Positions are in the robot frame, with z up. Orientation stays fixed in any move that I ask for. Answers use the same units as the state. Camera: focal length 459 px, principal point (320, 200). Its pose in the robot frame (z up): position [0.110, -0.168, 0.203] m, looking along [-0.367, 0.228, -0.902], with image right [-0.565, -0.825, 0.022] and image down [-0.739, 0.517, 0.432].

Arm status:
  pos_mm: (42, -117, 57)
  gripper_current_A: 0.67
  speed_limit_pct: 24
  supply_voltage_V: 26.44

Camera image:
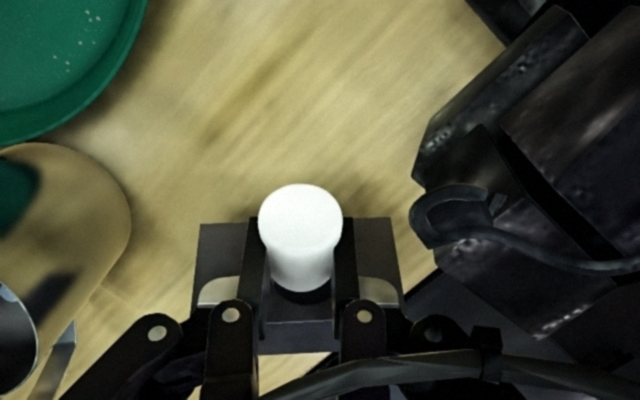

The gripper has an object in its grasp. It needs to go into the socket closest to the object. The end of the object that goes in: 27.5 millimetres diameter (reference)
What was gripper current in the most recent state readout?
0.67 A
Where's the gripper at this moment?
(42, -117, 57)
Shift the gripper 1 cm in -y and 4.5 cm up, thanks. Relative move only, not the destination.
(0, -10, 45)
